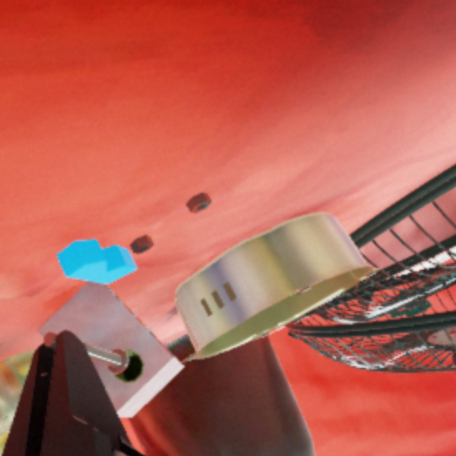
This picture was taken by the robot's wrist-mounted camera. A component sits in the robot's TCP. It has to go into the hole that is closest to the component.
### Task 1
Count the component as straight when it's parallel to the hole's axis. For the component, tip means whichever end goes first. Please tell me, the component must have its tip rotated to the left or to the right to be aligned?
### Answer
To the left.
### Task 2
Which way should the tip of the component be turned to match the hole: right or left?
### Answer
Left
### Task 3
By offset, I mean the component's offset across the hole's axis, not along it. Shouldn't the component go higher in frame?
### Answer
Yes
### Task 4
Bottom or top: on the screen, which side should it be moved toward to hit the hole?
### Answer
top
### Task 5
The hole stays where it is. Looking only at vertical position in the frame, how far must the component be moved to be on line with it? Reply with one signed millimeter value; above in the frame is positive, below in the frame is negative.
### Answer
+1.0 mm
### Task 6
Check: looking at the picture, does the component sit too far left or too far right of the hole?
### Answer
Too far right
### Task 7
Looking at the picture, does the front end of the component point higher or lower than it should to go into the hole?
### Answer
lower
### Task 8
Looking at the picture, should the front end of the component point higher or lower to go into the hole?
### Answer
higher
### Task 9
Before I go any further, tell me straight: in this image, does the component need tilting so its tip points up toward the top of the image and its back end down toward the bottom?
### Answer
Yes
